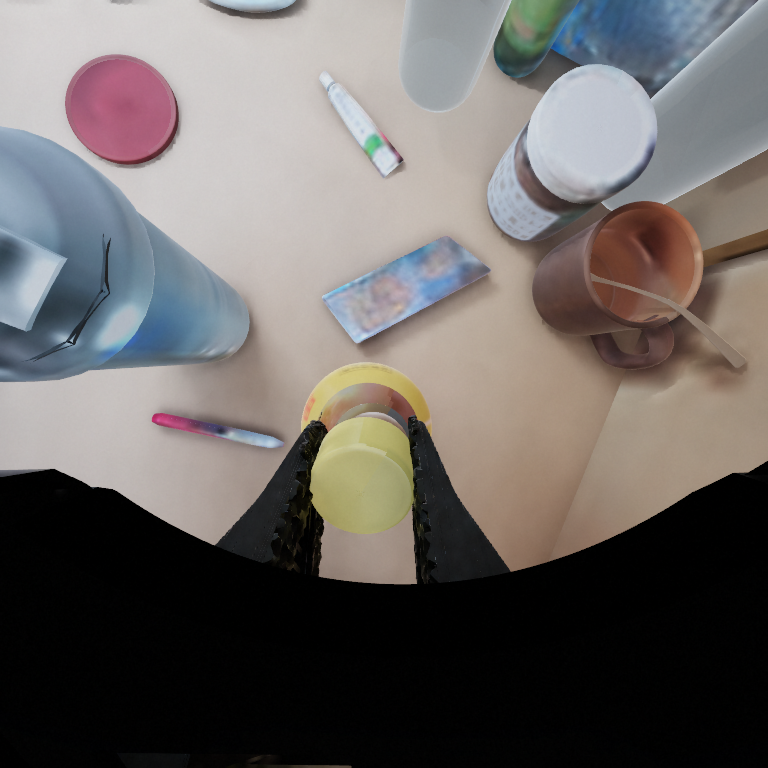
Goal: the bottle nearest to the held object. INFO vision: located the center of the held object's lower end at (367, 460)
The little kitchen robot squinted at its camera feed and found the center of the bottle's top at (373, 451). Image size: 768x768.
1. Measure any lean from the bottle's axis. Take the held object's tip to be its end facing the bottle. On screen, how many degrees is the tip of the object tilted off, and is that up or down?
19°, up
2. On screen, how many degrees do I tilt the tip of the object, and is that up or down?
19°, down
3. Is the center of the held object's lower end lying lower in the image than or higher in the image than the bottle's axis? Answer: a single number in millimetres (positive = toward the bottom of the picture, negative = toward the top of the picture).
-1.0
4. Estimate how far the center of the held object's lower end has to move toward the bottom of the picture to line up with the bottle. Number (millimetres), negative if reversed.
1.0
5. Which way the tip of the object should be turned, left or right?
It should be turned to the left.
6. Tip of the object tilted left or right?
Right
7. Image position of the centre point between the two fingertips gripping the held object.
(367, 430)
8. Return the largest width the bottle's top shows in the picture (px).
69 px
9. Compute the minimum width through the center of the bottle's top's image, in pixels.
67 px
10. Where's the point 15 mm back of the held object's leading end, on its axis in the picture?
(361, 489)
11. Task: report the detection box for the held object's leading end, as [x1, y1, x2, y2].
[319, 416, 415, 500]
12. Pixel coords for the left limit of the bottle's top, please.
(339, 452)
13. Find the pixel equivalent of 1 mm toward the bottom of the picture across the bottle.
2.7
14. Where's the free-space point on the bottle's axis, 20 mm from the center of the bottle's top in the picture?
(377, 465)
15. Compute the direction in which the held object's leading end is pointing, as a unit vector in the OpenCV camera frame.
[0.06, -0.35, 0.93]
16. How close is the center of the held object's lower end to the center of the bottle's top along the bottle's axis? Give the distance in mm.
Can't tell exactly from nearly end-on: about 9 to 24 mm. A side view would settle it.
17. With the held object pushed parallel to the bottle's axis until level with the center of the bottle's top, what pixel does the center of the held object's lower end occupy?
(365, 449)
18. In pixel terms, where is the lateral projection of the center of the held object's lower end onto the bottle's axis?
(377, 463)
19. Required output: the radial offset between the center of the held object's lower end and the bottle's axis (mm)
3.4 mm
